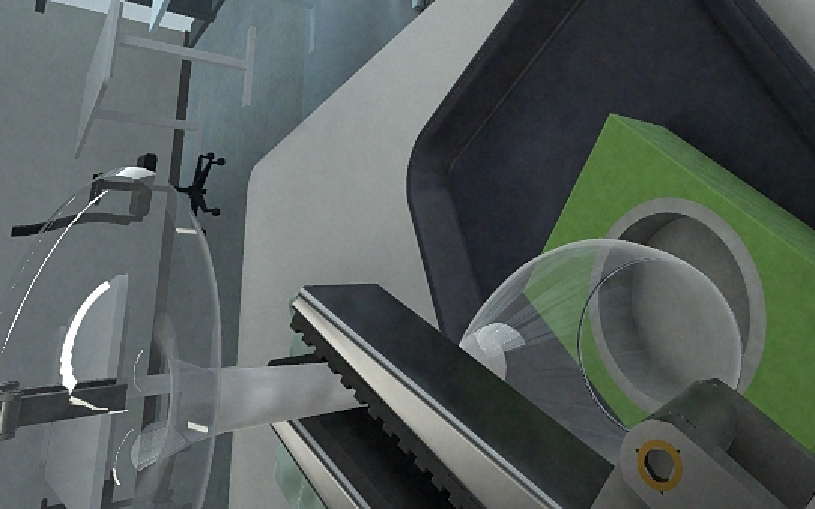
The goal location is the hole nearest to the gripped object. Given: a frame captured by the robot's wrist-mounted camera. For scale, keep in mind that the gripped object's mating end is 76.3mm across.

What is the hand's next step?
Swing the gripped object's tail end 16 degrees away from the viewer, pivoting on its leading end. Shift the gripped object 0.0154 m toward the top of the picture. Then push it straight in.
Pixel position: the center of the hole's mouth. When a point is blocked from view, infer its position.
(665, 305)
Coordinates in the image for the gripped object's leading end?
(654, 345)
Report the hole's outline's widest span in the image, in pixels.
194
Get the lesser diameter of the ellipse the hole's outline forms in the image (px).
149
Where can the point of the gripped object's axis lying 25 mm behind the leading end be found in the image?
(627, 349)
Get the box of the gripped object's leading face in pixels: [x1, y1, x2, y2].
[578, 257, 742, 443]
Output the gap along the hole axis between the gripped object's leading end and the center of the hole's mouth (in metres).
0.0119
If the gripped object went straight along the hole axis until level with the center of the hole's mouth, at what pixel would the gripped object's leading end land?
(672, 343)
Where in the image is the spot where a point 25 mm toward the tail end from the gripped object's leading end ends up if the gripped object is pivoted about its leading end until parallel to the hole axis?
(613, 352)
